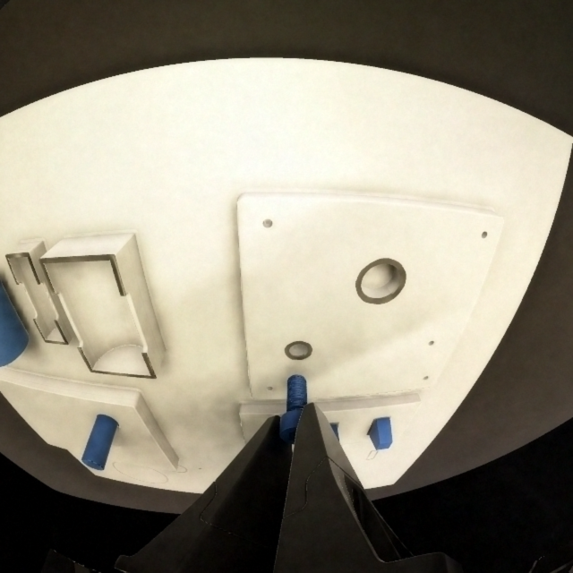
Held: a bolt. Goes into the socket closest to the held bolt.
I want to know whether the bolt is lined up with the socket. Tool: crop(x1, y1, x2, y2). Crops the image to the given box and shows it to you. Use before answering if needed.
crop(230, 320, 380, 470)
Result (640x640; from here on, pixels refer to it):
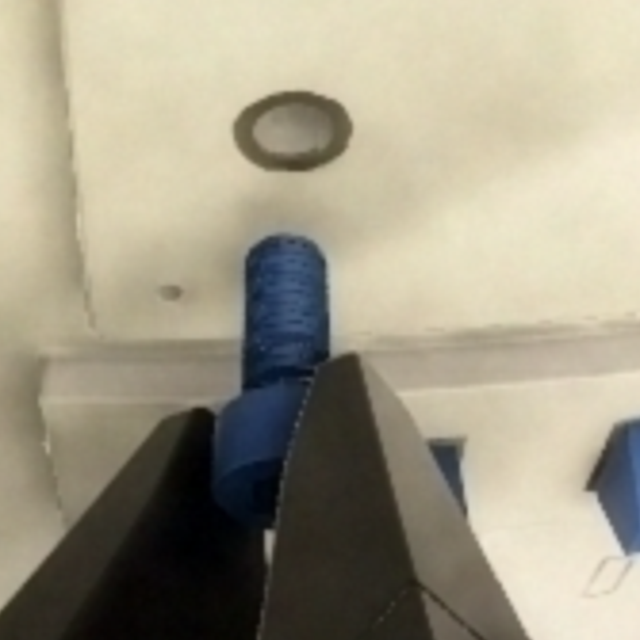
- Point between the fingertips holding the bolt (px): (294, 399)
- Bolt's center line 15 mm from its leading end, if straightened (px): (297, 385)
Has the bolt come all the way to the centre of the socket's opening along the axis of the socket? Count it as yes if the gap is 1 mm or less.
No
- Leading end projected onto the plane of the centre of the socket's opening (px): (275, 149)
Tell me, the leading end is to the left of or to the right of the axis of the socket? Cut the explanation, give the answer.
Left
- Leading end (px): (286, 261)
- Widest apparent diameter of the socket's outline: 82 px
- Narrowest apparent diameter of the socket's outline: 56 px
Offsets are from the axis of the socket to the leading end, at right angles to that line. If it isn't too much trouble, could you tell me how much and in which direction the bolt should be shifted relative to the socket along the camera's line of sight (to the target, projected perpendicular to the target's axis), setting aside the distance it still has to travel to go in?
2.4 mm toward the camera
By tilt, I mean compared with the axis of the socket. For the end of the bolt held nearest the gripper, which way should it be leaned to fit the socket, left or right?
right
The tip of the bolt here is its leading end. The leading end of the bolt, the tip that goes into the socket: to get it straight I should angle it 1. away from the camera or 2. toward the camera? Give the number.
2
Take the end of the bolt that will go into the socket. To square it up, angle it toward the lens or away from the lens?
Toward the lens
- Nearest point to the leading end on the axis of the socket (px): (304, 245)
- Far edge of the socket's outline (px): (295, 160)
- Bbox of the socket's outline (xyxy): [252, 103, 333, 160]
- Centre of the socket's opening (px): (293, 132)
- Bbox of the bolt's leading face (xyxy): [244, 233, 327, 288]
